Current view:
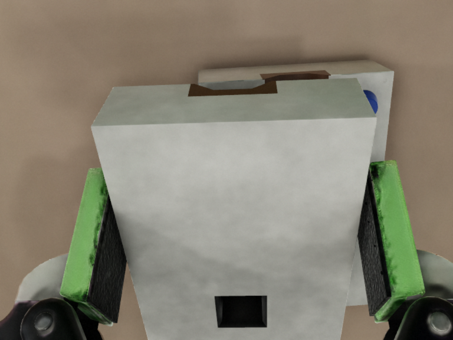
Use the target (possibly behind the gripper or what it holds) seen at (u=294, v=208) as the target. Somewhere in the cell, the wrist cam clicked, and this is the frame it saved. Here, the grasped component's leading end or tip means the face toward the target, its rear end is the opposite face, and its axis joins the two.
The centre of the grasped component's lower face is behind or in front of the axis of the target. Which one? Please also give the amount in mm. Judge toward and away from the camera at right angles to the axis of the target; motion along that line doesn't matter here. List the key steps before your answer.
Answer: Leading end at (239, 220), target at (294, 208)
Gap along the axis ≈ 16.8 mm
Pushed straight on, it lands at (236, 196)
Its miss has a component of 26.9 px toward the viewer
Scale that way ≈ 2.32 px/mm
Offset = 26.9 / 2.32 = 11.6 mm
So: In front, 11.6 mm
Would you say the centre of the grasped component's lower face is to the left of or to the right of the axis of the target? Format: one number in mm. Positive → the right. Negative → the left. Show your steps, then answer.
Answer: Leading end at (239, 220), target at (294, 208)
Gap along the axis ≈ 16.8 mm
Pushed straight on, it lands at (236, 196)
Its miss has a component of 53.0 px to the left
Scale that way ≈ 2.66 px/mm
Offset = 53.0 / 2.66 = 19.9 mm
So: -19.9
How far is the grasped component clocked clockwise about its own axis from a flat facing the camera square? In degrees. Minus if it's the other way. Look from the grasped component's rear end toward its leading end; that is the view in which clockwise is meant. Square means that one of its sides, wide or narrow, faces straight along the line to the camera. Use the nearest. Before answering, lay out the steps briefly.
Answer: Across its leading end, its midline runs from (143, 221) to (338, 218)
Square to the camera, that would run from (142, 218) to (338, 221)
So it's rolled about 3° anticlockwise
So: -3
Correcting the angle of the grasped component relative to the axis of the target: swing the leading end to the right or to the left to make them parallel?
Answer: Left
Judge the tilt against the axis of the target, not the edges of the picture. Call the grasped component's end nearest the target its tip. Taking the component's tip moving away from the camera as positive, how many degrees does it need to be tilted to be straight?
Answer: 10°
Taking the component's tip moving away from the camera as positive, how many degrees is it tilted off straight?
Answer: -10°
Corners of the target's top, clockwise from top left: (196, 82), (395, 70), (369, 305), (214, 317)
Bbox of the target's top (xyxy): [196, 70, 395, 317]
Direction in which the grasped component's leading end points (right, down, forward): [0.03, -0.58, 0.81]
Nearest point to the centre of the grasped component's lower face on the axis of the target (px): (304, 232)
